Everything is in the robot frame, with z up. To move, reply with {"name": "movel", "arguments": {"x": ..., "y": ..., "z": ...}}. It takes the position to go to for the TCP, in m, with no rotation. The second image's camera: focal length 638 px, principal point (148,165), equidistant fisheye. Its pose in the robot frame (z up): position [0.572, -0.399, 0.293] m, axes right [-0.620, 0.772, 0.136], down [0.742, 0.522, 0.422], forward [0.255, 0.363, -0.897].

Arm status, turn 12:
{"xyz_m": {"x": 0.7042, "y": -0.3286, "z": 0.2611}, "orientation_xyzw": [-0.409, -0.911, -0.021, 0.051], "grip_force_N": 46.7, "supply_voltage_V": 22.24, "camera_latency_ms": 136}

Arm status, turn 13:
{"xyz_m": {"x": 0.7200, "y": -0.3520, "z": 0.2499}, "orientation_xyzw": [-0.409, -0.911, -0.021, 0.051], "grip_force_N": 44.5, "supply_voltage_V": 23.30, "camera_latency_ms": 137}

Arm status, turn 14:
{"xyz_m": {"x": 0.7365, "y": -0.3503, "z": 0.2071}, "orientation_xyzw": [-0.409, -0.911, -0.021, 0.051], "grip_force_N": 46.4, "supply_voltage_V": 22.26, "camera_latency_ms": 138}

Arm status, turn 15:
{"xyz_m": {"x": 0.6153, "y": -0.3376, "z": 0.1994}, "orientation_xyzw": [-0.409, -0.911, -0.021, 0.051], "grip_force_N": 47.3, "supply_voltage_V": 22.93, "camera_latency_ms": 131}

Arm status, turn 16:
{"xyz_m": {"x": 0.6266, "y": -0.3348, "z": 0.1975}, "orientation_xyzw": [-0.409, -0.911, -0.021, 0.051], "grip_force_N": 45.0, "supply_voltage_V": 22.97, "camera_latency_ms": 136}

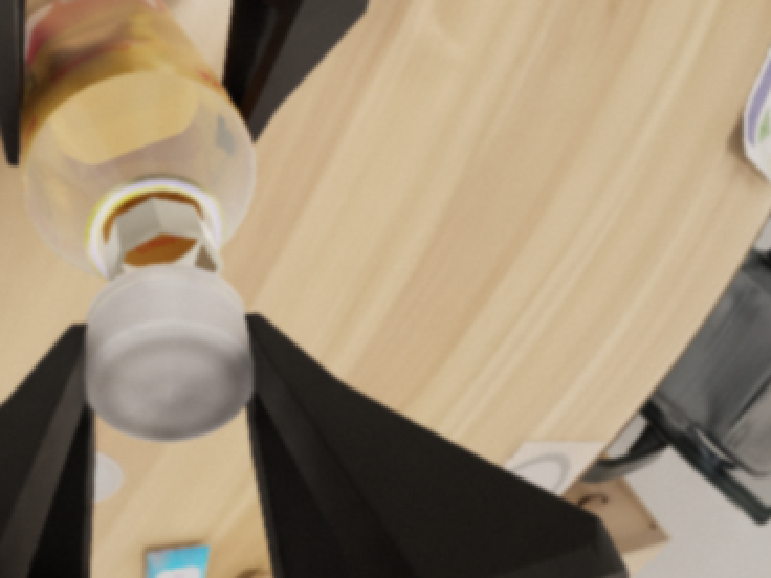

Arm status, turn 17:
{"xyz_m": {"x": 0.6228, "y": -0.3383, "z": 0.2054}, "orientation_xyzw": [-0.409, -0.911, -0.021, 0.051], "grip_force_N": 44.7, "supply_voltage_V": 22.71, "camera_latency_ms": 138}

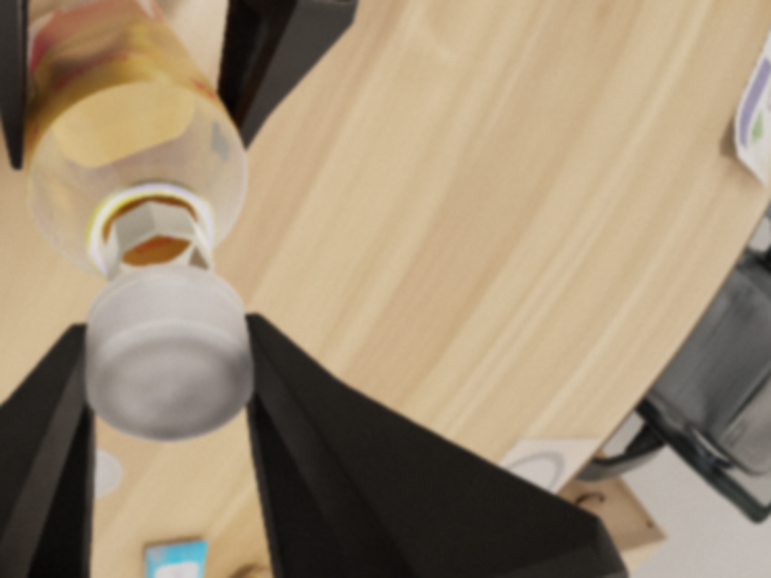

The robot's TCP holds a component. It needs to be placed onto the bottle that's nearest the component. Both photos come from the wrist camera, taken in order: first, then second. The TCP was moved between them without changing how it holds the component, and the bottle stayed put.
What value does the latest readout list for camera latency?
138 ms

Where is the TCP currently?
{"x": 0.6228, "y": -0.3383, "z": 0.2054}

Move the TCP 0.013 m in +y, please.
{"name": "movel", "arguments": {"x": 0.6228, "y": -0.3253, "z": 0.2054}}
